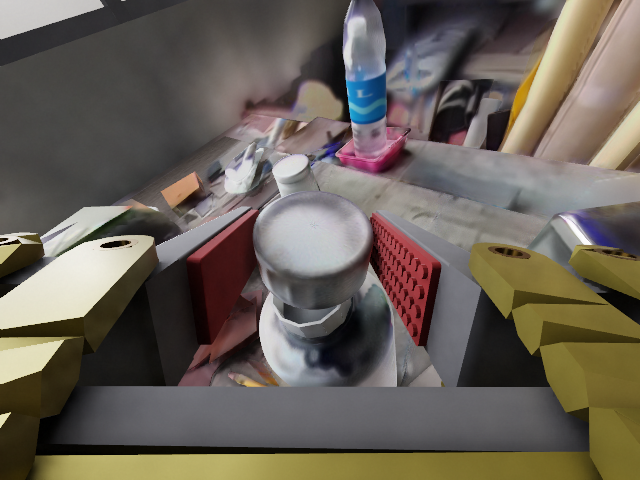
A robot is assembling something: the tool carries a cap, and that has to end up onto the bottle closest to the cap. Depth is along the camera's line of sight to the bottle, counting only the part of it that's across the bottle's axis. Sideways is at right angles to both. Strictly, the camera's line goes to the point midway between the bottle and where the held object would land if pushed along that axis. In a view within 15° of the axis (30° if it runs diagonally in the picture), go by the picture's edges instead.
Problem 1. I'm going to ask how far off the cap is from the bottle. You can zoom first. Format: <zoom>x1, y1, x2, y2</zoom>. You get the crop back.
<zoom>230, 160, 450, 380</zoom>
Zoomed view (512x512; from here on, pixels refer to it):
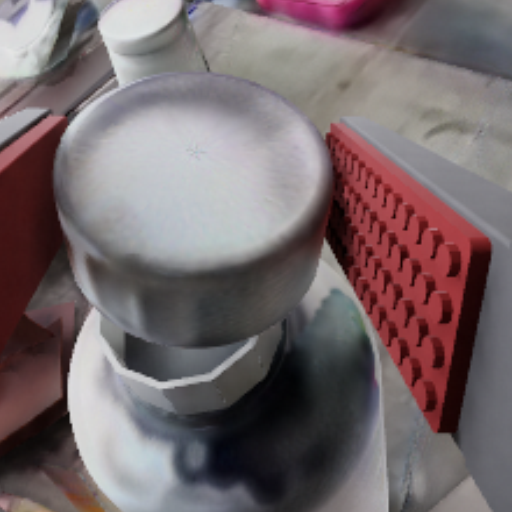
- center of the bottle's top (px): (180, 297)
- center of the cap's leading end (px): (195, 233)
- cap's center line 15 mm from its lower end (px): (196, 182)
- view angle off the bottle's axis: 33.5 degrees
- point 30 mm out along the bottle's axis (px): (138, 219)
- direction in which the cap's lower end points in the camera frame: [-0.03, 0.65, 0.76]
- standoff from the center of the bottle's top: 23.6 mm
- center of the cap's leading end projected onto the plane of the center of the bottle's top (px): (220, 293)

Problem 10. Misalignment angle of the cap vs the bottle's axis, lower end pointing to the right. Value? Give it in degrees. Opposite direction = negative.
-13.9

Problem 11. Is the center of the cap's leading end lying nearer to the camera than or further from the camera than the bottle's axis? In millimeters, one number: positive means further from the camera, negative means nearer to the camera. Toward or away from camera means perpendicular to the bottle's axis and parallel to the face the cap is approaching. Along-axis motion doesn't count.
-3.9

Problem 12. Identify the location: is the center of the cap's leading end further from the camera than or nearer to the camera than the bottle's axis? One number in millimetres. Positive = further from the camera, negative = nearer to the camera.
-3.9
